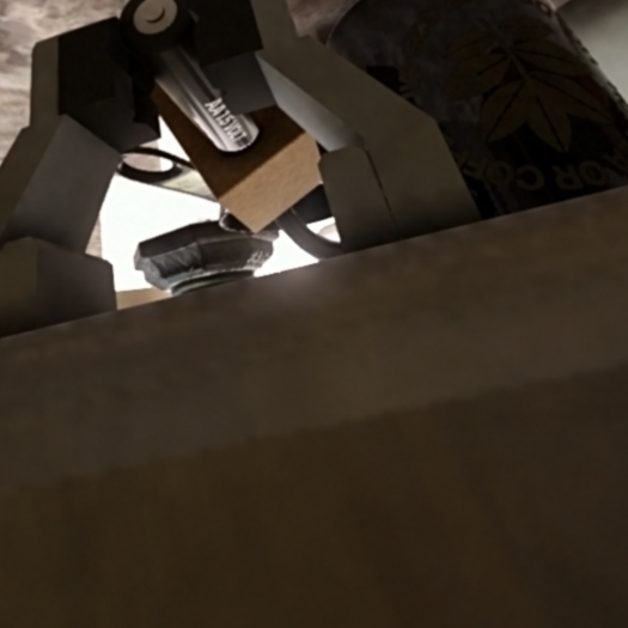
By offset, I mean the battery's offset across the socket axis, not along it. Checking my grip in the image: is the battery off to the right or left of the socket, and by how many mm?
Right, 1.1 mm

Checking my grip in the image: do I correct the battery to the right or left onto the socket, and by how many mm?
Left, 1.1 mm

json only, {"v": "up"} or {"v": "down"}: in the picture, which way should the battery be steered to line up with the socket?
{"v": "up"}

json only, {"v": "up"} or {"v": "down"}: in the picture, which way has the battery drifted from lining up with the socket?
{"v": "down"}
